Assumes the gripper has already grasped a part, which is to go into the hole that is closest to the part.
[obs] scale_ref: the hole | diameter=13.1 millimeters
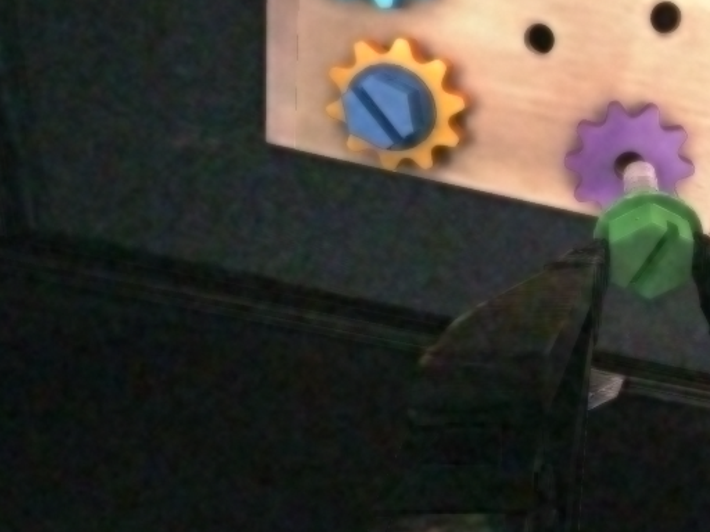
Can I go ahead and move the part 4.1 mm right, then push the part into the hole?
Not yet. That move goes the wrong way. Swing the part's back end 9° toward the camera, pivoting on its leading end. Shift the part 4.1 mm left. Then push it straight in.
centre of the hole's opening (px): [629, 167]
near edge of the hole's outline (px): [627, 151]
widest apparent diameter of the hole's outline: 32 px
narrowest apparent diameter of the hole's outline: 30 px
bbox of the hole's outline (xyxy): [613, 151, 645, 182]
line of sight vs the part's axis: 27°
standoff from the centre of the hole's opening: 7.2 mm
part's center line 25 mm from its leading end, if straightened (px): [643, 194]
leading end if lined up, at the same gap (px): [630, 172]
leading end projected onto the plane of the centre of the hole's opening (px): [639, 166]
